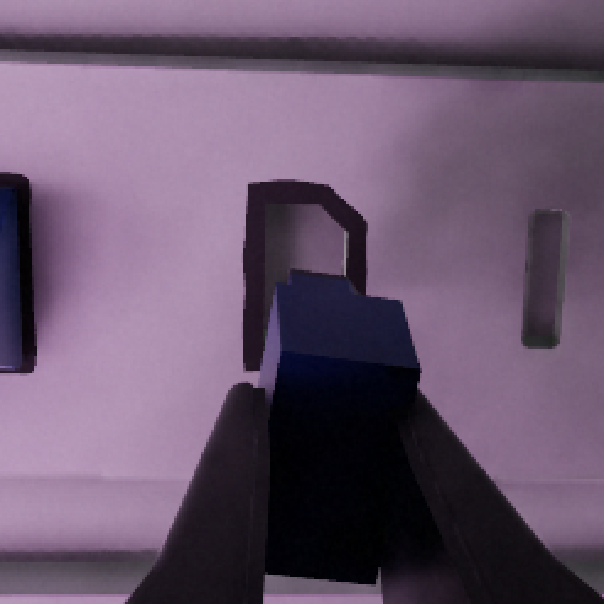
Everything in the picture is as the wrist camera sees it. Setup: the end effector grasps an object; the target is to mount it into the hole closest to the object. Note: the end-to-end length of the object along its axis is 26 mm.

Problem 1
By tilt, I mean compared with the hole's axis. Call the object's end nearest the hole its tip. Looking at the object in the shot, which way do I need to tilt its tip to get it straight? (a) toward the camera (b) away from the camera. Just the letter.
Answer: b
